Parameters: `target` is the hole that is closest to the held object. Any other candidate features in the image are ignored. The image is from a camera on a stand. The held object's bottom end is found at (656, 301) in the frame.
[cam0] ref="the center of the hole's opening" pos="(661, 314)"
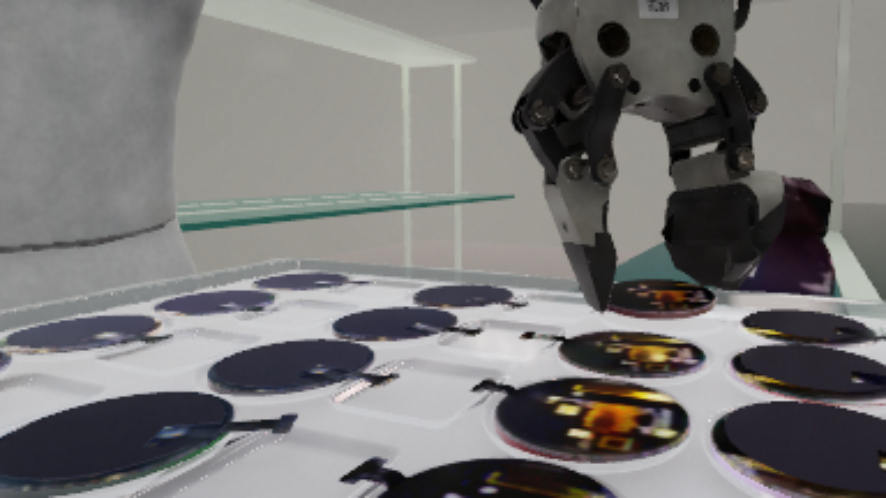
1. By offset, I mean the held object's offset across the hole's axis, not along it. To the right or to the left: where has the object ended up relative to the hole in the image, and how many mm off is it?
To the left, 2.0 mm
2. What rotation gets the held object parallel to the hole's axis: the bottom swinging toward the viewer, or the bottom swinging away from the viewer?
toward
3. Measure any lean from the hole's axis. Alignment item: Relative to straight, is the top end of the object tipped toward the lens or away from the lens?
The top end is tipped 5° toward the lens.
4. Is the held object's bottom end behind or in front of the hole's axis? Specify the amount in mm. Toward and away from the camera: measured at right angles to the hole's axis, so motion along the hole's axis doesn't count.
Can't tell exactly from this view: probably between 4.0 mm in front and 13.0 mm behind. A closer look or another angle would help.
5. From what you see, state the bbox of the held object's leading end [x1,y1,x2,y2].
[599, 285, 716, 320]
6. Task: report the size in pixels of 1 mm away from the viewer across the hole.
0.6
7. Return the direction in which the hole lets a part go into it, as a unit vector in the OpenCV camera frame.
[0.00, 1.00, 0.09]
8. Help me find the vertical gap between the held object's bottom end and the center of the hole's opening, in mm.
4.2
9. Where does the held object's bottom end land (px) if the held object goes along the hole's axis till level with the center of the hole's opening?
(656, 311)
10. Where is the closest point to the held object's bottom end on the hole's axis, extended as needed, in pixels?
(661, 303)
